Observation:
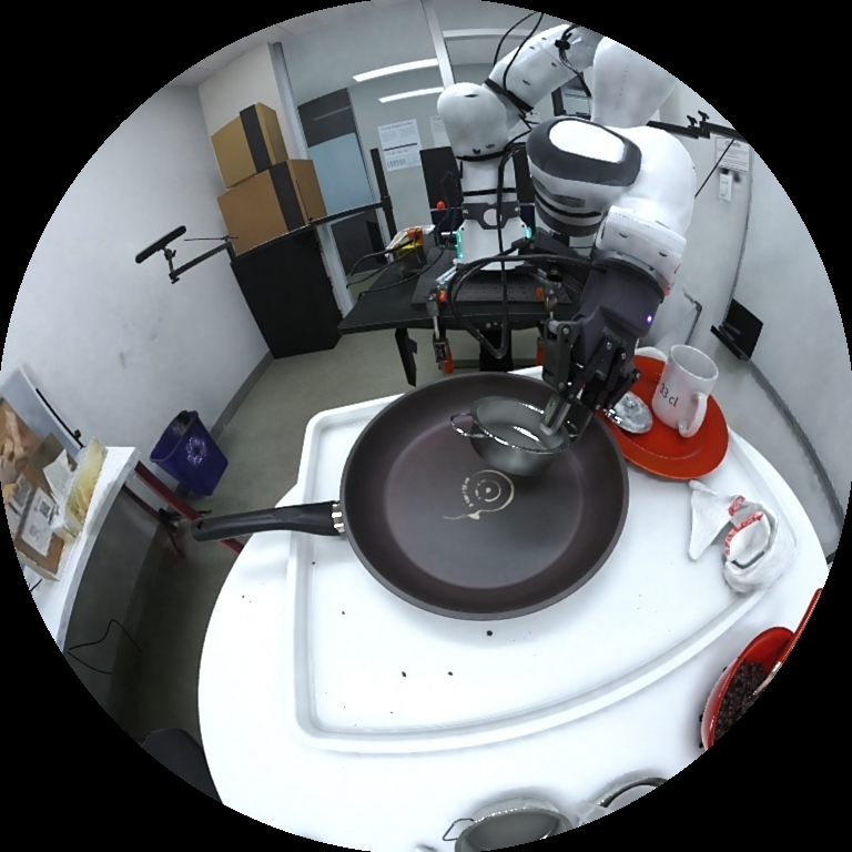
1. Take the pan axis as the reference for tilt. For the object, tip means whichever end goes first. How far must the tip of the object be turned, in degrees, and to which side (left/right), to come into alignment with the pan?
15 degrees, right
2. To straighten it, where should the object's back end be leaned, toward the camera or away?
It should be leaned toward the camera.
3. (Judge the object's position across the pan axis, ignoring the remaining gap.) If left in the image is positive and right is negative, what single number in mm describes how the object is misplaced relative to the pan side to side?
-26.8 mm
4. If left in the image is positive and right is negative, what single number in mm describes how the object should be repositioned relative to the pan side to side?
+26.8 mm
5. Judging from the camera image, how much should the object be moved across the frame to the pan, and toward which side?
26.8 mm toward the left
